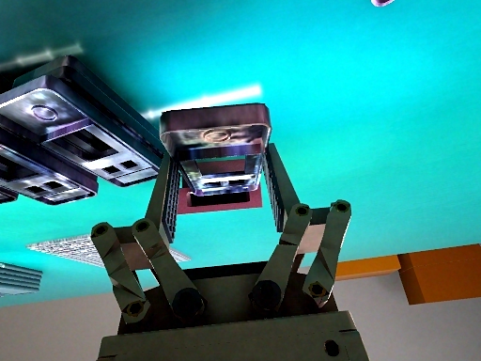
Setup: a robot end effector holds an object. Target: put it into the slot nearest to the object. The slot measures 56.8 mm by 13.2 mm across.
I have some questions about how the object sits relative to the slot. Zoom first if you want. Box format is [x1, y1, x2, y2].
[80, 60, 280, 260]
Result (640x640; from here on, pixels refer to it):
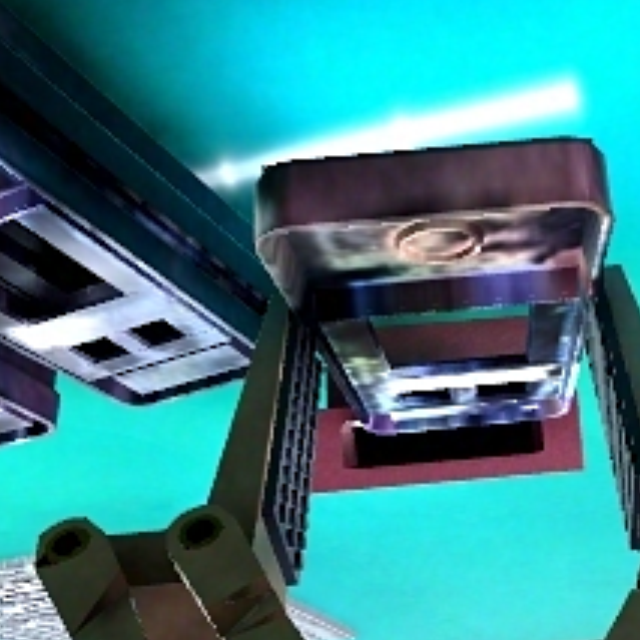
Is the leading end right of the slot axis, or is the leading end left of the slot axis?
right
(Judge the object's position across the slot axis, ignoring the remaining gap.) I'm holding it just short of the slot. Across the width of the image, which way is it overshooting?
To the right.
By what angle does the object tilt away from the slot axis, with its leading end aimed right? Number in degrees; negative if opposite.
3.0
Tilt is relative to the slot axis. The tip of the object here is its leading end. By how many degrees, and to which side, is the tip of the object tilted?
3.0° to the right
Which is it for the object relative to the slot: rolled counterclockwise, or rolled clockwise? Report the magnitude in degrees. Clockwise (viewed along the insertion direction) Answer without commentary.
counterclockwise, 0.4°
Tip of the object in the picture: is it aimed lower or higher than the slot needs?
lower
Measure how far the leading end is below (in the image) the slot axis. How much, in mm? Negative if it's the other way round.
-9
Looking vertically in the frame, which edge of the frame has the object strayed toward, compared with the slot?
The top edge
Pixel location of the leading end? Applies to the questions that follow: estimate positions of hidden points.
(466, 405)
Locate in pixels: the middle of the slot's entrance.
(442, 437)
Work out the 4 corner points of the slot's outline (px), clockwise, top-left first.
(340, 423), (540, 406), (544, 452), (343, 470)
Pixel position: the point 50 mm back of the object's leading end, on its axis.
(457, 349)
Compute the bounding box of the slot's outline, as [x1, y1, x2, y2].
[340, 406, 544, 470]
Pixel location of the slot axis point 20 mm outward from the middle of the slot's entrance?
(441, 436)
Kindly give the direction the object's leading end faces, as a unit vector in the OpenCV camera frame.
[-0.01, 0.28, 0.96]
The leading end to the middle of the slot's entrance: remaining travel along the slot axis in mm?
Unclear when looking along the axis: roughly 0 to 24 mm. A look from the side would help.
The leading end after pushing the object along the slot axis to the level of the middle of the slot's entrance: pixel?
(466, 406)
